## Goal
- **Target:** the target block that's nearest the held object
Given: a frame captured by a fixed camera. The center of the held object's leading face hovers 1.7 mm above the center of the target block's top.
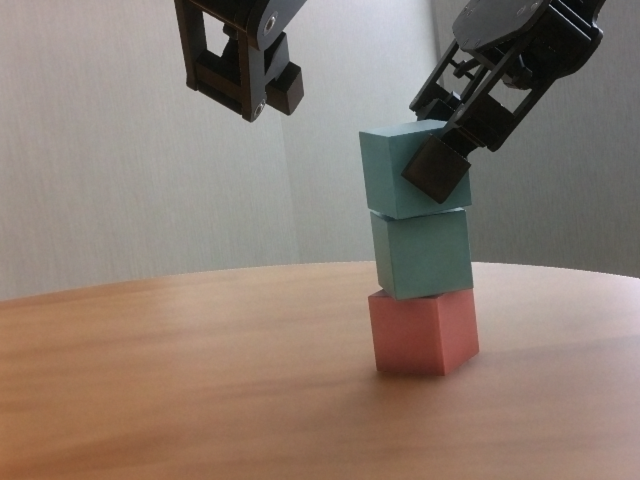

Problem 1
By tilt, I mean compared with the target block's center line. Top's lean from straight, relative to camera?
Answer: 2° toward the camera.

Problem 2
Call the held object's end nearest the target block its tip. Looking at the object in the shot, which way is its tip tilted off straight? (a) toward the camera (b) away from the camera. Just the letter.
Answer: b

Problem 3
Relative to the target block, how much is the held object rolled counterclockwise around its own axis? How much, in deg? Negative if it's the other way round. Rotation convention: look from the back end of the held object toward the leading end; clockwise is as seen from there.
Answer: 9

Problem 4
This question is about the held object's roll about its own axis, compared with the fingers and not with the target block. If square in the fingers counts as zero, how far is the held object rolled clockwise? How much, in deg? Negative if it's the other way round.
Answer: -10

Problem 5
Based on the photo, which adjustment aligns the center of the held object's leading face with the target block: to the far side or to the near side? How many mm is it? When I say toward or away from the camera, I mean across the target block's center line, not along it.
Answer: Unclear from this view: somewhere between 1.0 mm to the near side and 9.0 mm to the far side. A closer look or another angle would help.

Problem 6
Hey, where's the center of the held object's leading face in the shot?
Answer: (418, 207)

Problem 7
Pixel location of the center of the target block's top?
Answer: (416, 210)

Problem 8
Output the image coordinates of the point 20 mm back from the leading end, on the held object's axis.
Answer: (413, 154)

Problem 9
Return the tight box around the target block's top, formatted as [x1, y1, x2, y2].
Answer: [368, 199, 466, 221]

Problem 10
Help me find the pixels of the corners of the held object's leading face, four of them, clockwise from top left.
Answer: (367, 208), (438, 195), (473, 205), (397, 220)

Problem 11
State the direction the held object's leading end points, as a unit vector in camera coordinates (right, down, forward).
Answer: [0.13, 0.97, 0.21]

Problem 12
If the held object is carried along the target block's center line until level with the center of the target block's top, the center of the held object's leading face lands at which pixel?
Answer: (419, 211)

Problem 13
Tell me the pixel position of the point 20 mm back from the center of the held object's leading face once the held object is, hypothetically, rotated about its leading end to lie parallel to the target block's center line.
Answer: (412, 154)

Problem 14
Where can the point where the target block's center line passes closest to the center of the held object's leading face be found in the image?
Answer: (415, 205)
